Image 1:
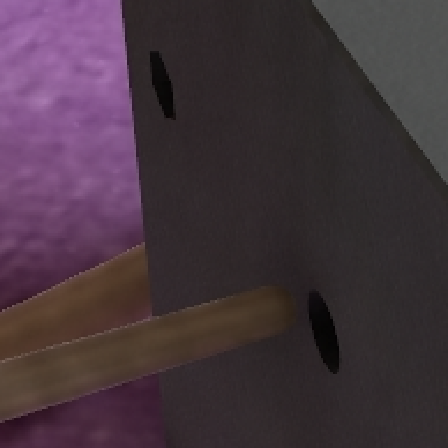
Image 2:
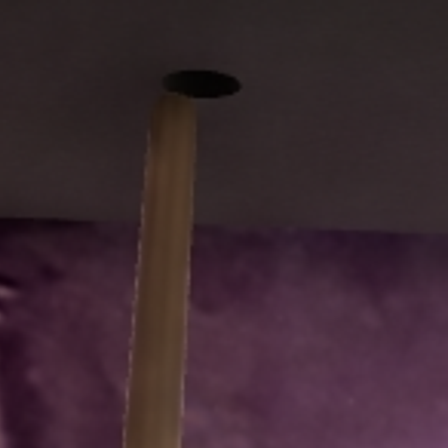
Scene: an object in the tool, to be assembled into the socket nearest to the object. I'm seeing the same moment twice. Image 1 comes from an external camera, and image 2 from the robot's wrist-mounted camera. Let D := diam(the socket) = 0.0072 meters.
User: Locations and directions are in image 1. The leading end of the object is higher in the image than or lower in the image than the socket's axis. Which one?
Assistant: Higher

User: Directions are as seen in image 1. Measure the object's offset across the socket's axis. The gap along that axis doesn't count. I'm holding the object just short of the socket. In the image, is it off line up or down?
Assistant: up

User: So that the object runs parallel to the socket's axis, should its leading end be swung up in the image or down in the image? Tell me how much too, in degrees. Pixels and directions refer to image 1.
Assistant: 1° down

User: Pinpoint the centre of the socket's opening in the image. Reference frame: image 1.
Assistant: (324, 331)

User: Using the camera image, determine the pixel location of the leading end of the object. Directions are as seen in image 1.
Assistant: (293, 303)

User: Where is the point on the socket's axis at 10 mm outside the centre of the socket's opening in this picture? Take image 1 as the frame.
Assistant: (210, 363)

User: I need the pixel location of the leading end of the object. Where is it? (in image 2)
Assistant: (174, 96)

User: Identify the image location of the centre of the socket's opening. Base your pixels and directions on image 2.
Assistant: (200, 84)

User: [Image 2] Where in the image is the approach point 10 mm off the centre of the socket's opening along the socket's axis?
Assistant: (191, 192)

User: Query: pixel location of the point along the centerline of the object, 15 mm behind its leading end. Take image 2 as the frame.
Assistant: (163, 262)

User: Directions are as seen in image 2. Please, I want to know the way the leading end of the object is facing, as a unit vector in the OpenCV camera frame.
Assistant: [0.08, -0.99, 0.13]

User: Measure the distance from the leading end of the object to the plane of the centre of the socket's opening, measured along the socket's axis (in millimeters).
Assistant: 1.9

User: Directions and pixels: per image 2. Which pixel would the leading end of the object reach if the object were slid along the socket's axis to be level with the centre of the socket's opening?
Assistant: (176, 75)

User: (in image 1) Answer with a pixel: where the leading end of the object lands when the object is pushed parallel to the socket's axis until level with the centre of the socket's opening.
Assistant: (314, 297)
